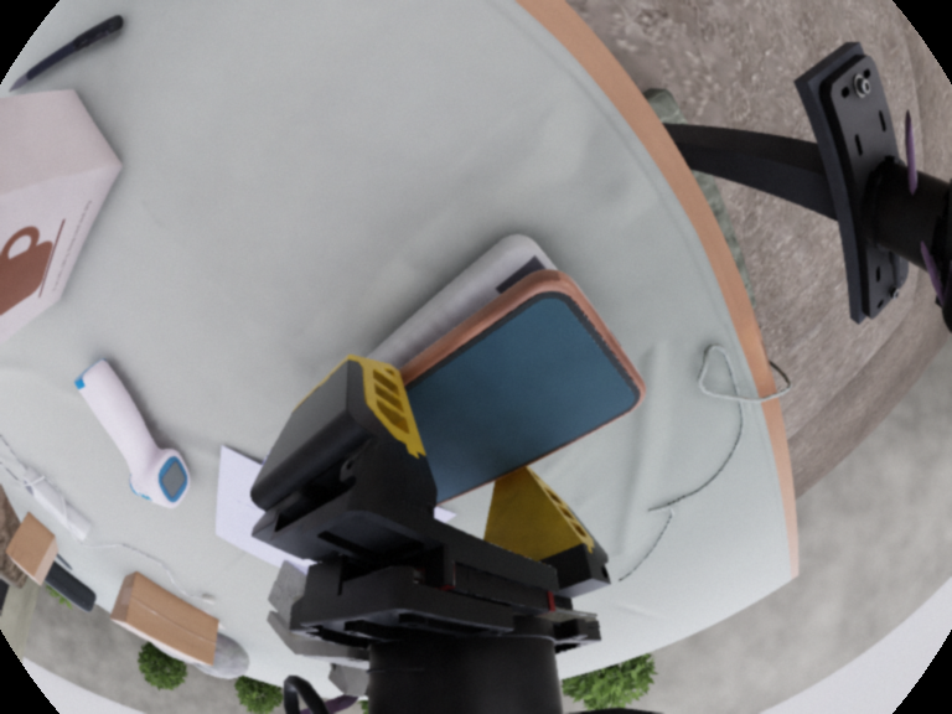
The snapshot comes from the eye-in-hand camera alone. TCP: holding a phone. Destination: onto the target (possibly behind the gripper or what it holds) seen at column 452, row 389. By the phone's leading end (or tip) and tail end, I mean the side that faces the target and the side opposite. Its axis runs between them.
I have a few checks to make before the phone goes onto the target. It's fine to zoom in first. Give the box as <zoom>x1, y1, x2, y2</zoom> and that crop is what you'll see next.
<zoom>250, 180, 710, 640</zoom>
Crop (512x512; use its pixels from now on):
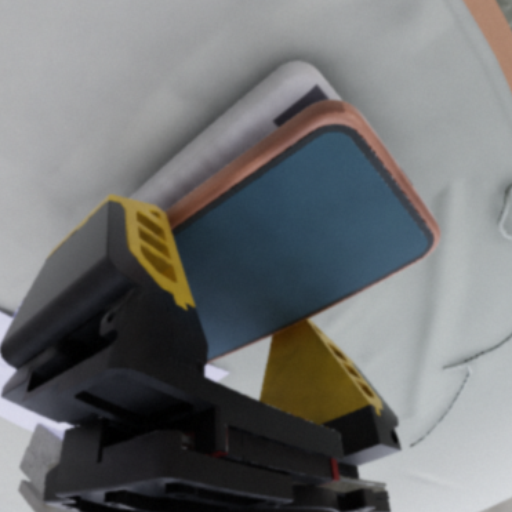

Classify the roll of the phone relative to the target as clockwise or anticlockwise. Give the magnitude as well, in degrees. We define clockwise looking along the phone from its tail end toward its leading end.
0°

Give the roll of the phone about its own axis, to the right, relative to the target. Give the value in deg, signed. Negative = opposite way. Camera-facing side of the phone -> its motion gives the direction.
0

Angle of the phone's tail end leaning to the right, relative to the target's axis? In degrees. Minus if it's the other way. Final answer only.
-2

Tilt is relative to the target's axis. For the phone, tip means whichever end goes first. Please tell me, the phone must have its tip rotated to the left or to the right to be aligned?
To the left.

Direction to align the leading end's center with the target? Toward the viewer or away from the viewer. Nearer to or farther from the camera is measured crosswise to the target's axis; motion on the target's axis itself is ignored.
toward

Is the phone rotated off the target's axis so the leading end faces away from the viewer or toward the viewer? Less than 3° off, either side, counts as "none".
toward

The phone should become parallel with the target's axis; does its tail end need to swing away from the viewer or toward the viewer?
toward
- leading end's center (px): x=226, y=271
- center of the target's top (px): x=224, y=233
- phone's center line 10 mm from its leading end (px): x=226, y=290
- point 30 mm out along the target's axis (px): x=225, y=283
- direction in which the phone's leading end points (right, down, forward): [-0.02, -0.63, 0.77]
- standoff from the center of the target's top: 14.8 mm
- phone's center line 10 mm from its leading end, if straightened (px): x=226, y=289
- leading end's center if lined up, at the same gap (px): x=225, y=256
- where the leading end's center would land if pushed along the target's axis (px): x=226, y=248
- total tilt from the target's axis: 6°
